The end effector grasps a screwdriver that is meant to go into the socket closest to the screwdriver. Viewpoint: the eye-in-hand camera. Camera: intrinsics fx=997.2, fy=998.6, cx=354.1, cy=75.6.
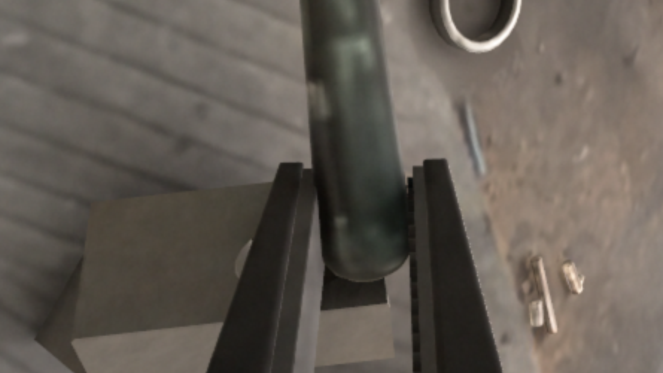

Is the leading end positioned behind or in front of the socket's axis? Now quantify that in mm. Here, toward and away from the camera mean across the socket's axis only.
8 mm in front
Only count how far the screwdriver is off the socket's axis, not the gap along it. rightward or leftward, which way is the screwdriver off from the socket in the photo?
rightward
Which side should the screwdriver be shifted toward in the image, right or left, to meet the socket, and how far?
Left, 14 mm
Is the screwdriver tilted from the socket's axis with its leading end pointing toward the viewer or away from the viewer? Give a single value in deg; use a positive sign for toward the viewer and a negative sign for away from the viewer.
20
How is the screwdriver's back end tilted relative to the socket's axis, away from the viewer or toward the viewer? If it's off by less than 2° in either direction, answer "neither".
Away
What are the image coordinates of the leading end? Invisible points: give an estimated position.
(370,275)
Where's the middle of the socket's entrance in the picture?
(293,257)
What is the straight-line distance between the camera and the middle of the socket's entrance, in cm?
19.9 cm
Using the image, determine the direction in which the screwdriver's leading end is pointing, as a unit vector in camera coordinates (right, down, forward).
[0.12, 0.91, 0.40]
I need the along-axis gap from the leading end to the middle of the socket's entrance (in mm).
2
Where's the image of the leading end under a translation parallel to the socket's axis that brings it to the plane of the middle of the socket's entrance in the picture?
(370,280)
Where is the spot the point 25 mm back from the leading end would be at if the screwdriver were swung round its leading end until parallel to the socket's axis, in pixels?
(360,190)
